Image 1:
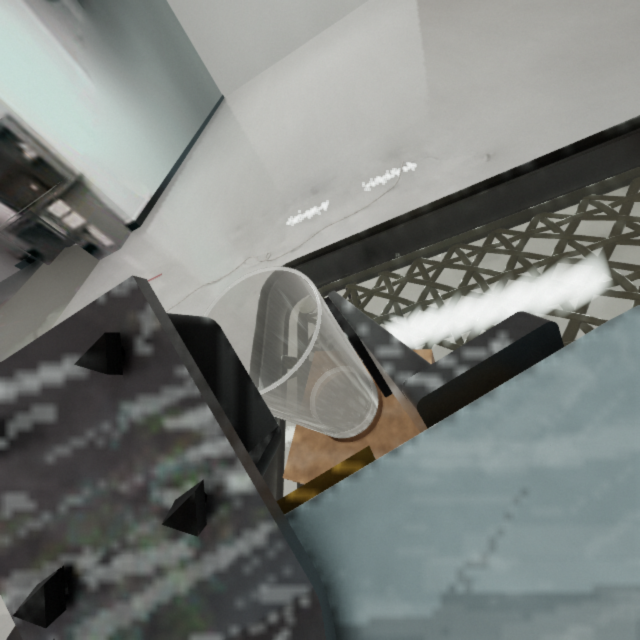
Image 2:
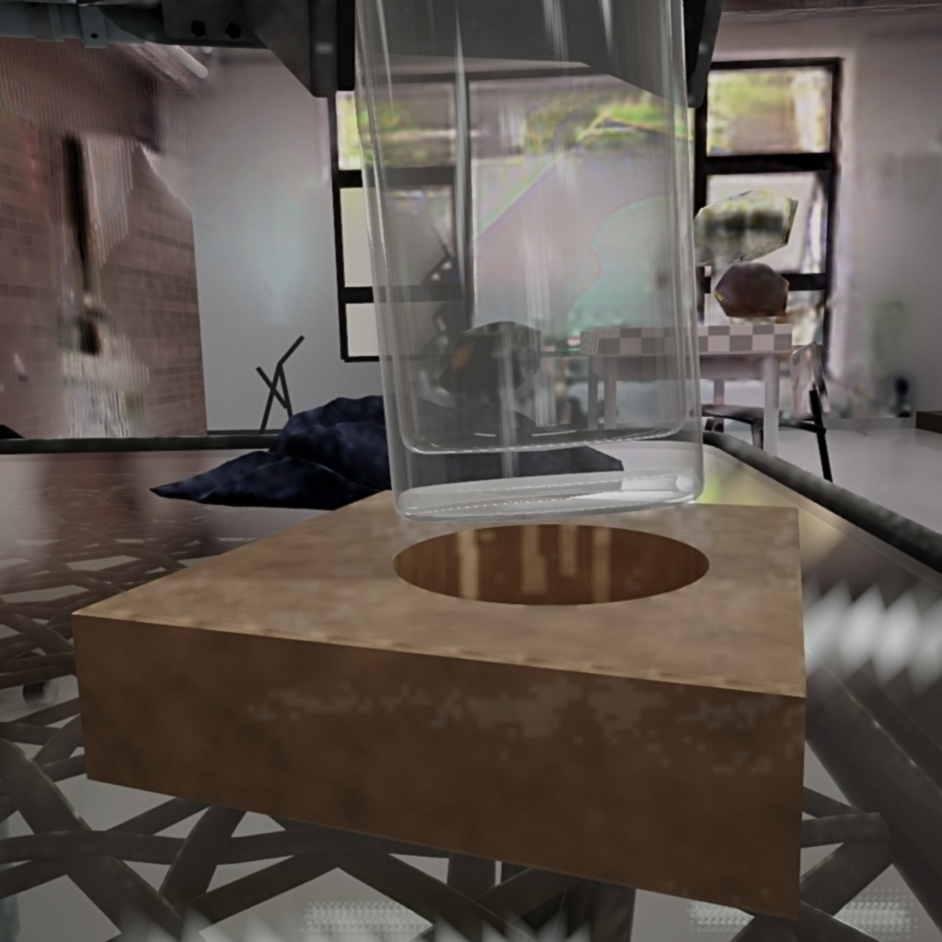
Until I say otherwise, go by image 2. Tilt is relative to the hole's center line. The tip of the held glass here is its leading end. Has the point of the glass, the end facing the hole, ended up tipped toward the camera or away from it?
Toward the camera

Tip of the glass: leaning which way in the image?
Right

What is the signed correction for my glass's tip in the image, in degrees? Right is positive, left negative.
-3°
